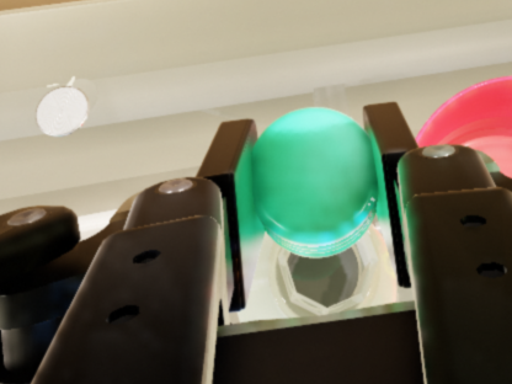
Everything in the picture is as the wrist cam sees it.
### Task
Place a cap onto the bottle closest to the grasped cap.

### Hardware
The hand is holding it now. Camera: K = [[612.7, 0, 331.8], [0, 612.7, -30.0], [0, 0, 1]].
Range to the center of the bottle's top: 13.9 cm
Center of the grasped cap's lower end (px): [317, 191]
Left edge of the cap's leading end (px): [256, 192]
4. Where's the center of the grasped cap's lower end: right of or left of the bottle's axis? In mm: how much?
Left, 2.6 mm
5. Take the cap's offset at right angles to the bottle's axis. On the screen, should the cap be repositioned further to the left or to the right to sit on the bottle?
It should be repositioned further to the right.
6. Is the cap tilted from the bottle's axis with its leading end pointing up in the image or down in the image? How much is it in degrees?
Down, 3 deg
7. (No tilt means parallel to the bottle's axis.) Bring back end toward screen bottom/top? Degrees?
Toward screen bottom, 3°
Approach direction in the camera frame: [-0.06, 0.51, 0.86]
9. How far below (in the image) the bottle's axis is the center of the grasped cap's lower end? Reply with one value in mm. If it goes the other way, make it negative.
-12.5
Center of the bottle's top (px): [328, 258]
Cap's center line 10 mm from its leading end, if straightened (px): [319, 181]
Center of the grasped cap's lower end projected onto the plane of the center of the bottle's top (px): [316, 194]
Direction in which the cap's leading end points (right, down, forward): [0.03, 0.56, 0.83]
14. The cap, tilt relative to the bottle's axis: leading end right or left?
Right
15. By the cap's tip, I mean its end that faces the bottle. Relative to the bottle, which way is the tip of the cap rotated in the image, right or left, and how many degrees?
Right, 5 degrees
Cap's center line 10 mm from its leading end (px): [314, 179]
